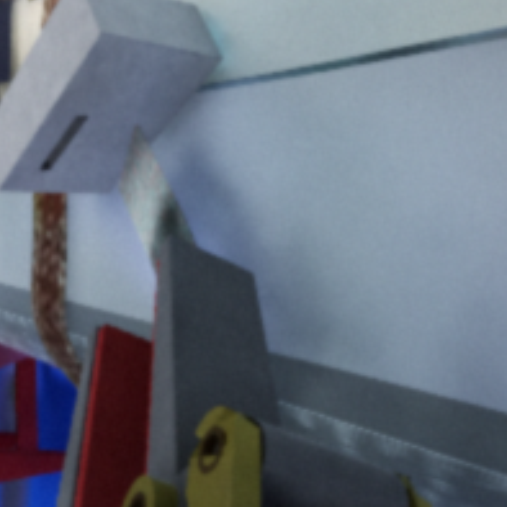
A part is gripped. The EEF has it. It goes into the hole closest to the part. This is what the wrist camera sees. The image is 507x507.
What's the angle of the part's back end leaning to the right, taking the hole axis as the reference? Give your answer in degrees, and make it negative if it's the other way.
-1
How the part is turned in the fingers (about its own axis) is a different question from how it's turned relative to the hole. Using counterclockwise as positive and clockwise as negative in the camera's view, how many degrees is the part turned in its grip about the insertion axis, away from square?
+16°
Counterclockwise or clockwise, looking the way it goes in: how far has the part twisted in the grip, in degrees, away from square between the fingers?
counterclockwise, 16 degrees
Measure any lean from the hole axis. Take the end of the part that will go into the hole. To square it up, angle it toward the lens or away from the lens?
Toward the lens
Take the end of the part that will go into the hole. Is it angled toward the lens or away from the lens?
Away from the lens
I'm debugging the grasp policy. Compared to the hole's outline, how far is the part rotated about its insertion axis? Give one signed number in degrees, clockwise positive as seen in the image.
-14°
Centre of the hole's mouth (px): x=62, y=144
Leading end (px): x=127, y=157
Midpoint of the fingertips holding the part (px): x=167, y=316
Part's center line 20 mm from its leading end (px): x=145, y=203
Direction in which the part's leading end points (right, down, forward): [-0.30, -0.71, 0.64]
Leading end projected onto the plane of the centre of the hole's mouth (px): x=114, y=123
